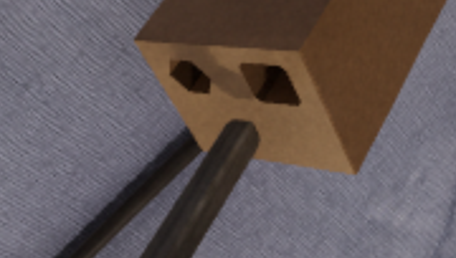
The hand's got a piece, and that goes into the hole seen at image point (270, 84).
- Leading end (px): (247, 127)
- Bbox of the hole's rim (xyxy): [236, 62, 303, 106]
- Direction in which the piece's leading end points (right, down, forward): [0.42, -0.69, 0.59]
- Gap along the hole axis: 6.4 mm
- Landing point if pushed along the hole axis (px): (262, 103)
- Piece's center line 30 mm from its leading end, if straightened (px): (168, 253)

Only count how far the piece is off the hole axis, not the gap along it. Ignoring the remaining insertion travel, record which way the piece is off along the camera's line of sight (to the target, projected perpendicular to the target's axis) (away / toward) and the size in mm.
Away, 7.1 mm

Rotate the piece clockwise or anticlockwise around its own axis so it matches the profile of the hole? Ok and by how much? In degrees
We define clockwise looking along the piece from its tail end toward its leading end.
Can't tell exactly from this view: somewhere between 12° clockwise and 22° anticlockwise. I'd look again from closer, or from another side.

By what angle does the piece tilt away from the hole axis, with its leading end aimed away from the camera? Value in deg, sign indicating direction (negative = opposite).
+7
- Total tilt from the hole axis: 7°
